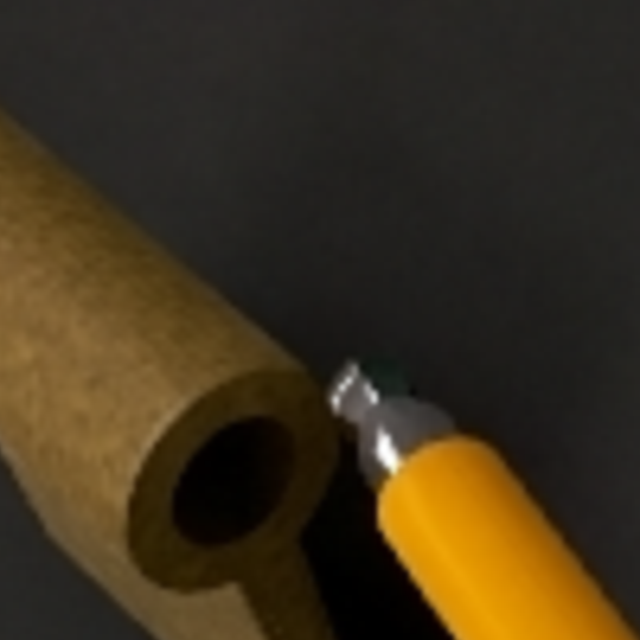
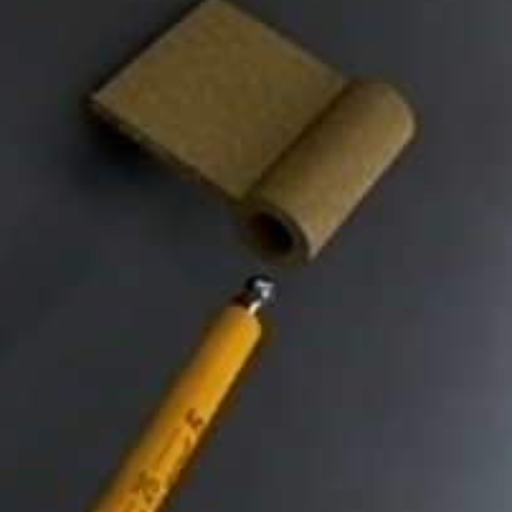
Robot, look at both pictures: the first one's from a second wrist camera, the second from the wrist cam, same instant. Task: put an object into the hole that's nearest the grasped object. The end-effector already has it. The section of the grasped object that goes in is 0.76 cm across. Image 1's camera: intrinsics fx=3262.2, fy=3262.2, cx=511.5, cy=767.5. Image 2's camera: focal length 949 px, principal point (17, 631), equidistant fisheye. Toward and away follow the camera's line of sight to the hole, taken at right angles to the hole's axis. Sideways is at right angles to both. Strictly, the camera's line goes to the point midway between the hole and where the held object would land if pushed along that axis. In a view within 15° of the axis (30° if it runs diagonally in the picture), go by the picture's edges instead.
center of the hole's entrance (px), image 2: (269, 234)
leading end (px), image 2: (263, 282)
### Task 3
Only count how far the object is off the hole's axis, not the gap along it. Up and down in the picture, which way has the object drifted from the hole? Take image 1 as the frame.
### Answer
Up
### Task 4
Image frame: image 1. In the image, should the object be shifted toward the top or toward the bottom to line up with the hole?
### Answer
Toward the bottom
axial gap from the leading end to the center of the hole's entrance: 3.0 mm
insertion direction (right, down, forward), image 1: [-0.62, -0.56, 0.54]
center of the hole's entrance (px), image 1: (234, 482)
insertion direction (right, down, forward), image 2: [0.62, -0.77, 0.15]
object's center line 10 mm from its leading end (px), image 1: (430, 480)
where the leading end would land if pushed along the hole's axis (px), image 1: (328, 356)
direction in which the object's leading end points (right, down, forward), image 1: [-0.42, -0.61, 0.67]
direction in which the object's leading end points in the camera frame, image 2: [0.50, -0.79, 0.36]
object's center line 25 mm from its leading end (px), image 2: (205, 377)
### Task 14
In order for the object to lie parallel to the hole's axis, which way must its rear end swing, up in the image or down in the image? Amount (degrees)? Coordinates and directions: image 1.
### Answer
9.5° up
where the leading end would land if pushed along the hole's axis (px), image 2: (272, 271)
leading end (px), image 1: (359, 382)
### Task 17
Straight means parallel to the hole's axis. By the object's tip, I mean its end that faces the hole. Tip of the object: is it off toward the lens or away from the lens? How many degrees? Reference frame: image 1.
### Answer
Away from the lens, 10.0°
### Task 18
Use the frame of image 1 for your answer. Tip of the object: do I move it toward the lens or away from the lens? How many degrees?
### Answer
Toward the lens, 10.0°
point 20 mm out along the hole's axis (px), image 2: (202, 311)
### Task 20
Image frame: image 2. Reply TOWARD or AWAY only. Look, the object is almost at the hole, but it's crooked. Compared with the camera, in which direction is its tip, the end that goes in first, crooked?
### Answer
AWAY
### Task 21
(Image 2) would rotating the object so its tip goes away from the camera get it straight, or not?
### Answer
no
